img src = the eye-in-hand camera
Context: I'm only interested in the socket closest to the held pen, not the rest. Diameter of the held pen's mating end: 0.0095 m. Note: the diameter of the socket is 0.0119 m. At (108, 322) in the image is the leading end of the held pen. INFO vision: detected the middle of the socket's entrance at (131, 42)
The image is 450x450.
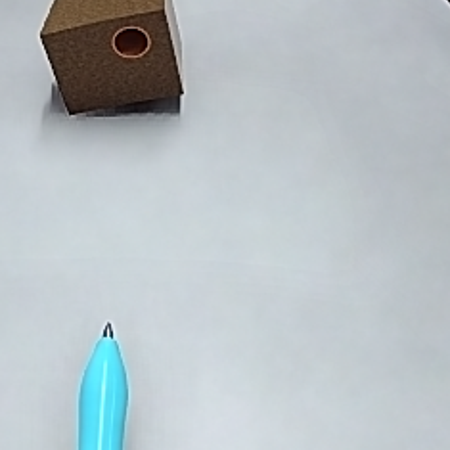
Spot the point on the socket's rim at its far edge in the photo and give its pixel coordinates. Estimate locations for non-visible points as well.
(129, 56)
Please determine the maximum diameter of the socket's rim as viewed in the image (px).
34
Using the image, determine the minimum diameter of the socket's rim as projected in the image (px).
28
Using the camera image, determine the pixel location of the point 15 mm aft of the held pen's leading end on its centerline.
(104, 386)
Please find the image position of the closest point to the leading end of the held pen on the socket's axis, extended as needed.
(106, 322)
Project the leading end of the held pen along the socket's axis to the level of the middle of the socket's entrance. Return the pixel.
(132, 42)
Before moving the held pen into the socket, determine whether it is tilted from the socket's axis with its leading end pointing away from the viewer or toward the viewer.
Toward
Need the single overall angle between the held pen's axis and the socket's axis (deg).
8
